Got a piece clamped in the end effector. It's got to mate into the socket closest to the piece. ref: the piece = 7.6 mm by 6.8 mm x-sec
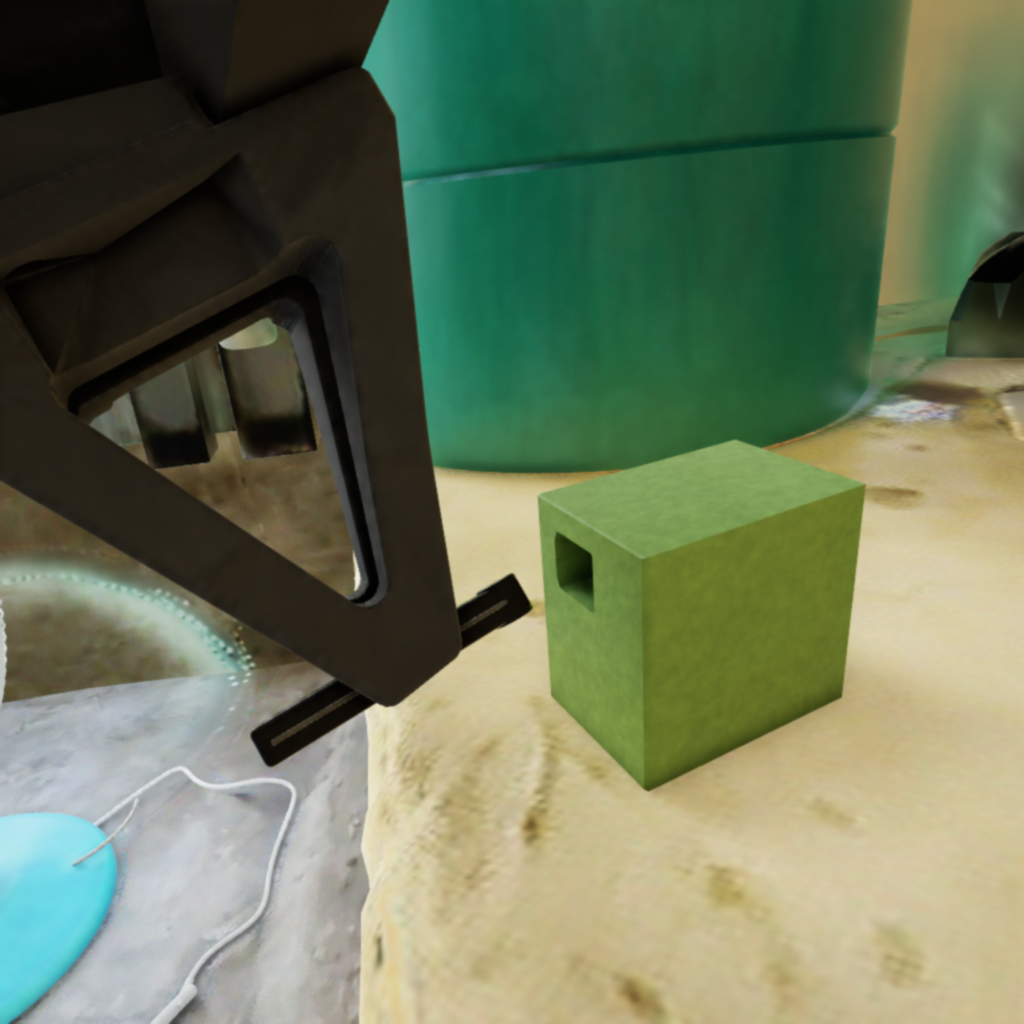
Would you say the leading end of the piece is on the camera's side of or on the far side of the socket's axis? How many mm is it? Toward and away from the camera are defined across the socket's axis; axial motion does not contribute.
3.1 mm to the camera's side

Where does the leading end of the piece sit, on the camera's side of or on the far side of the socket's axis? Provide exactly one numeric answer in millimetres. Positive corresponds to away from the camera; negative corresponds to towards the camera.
-3.1

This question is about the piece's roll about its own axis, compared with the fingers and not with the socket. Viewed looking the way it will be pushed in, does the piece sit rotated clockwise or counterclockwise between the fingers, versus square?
counterclockwise

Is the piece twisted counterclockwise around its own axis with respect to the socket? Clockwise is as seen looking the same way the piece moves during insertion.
Yes

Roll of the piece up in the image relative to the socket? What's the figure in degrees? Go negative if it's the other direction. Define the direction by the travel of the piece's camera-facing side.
33
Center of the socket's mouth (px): (573, 570)
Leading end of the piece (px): (521, 590)
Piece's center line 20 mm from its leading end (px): (417, 653)
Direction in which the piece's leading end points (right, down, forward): [0.81, -0.45, 0.38]
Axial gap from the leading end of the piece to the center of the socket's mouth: 11.9 mm
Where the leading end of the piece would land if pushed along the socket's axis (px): (582, 570)
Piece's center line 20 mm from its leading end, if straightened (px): (407, 628)
